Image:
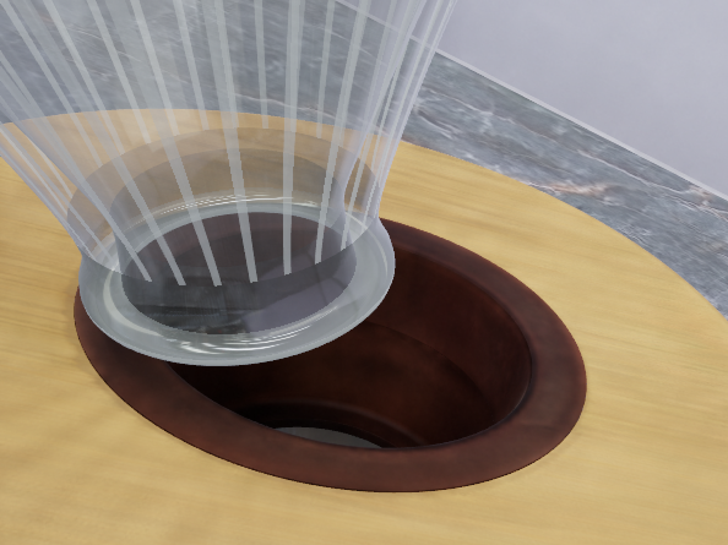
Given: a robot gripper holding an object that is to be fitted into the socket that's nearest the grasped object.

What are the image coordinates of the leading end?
[243, 276]

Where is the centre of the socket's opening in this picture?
[349, 326]

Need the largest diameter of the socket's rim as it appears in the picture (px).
388 px

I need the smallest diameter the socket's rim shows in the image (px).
203 px

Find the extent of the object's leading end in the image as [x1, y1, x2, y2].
[84, 198, 395, 371]

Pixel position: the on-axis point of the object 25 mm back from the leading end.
[200, 62]

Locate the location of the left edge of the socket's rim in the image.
[148, 291]

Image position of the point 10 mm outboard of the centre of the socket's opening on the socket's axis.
[362, 257]

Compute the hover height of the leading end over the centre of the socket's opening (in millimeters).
8.5 mm

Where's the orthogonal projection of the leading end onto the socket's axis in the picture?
[360, 267]

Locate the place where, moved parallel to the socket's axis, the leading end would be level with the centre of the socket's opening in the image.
[236, 339]

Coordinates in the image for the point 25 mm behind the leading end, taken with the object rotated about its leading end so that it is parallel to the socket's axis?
[268, 61]

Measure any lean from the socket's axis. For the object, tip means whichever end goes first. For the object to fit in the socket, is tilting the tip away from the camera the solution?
No

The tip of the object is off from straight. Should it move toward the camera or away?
toward

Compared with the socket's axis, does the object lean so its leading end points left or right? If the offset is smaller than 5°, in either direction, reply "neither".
Right

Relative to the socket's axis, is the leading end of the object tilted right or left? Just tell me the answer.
Right

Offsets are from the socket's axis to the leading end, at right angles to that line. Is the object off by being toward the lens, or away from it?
Toward the lens, 6.9 mm.

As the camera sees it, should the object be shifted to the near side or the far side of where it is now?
the far side
